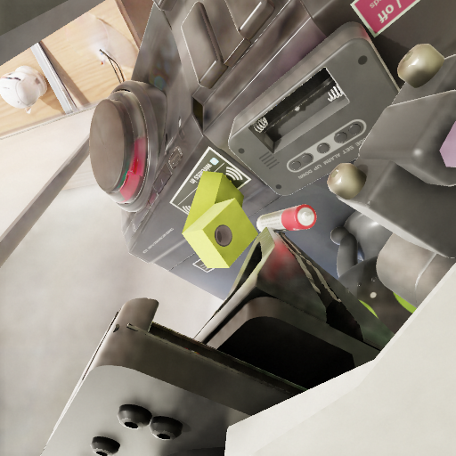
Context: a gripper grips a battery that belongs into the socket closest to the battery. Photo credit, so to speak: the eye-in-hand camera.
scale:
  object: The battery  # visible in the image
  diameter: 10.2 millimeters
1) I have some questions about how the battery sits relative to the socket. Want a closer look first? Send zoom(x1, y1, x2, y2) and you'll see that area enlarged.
zoom(180, 150, 360, 330)
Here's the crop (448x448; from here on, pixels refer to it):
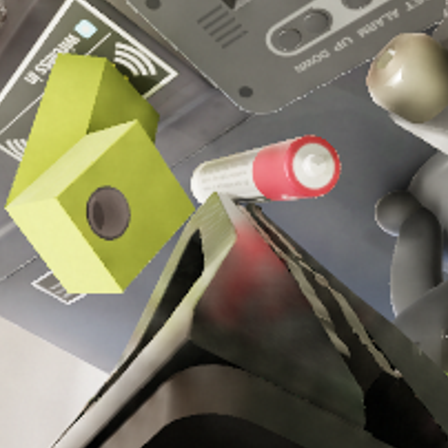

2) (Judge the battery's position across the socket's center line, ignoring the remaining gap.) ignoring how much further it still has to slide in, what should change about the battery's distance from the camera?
make it closer

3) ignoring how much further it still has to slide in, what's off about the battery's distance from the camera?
it's too far

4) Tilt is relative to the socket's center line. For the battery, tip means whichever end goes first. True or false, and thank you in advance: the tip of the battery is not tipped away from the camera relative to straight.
False

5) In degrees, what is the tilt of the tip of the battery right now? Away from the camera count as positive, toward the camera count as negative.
+21.6°

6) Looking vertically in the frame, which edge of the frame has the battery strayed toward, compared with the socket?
The top edge
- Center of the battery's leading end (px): [212, 184]
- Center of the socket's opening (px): [108, 213]
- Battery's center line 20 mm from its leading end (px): [252, 177]
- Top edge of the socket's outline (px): [104, 189]
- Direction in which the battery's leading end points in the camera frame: [-0.26, 0.06, 0.96]
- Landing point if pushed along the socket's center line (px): [135, 197]
